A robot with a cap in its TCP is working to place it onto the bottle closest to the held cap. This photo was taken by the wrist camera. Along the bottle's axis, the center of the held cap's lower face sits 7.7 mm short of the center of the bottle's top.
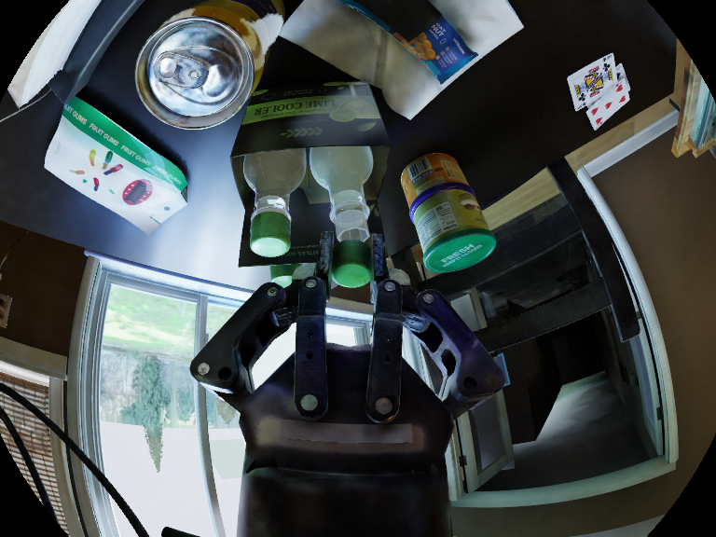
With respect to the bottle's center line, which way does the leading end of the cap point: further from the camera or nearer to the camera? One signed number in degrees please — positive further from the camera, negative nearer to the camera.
15

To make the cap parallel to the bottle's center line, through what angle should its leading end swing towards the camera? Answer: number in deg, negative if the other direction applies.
15

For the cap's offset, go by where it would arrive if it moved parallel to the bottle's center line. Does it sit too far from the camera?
Yes.

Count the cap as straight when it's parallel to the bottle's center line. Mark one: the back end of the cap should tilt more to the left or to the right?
right

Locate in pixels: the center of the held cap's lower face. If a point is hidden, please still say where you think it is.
(352, 254)

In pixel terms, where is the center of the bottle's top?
(353, 236)

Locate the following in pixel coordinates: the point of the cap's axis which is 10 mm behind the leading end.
(351, 266)

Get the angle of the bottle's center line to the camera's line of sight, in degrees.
57°

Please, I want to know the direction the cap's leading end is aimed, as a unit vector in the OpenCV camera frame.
[0.01, -0.75, 0.66]

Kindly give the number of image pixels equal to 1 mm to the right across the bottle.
1.6

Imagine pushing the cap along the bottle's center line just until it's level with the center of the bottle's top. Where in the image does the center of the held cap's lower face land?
(350, 243)

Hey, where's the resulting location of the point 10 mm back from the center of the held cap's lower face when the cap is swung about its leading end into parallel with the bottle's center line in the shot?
(354, 268)

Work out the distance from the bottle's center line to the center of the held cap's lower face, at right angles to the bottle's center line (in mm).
8 mm
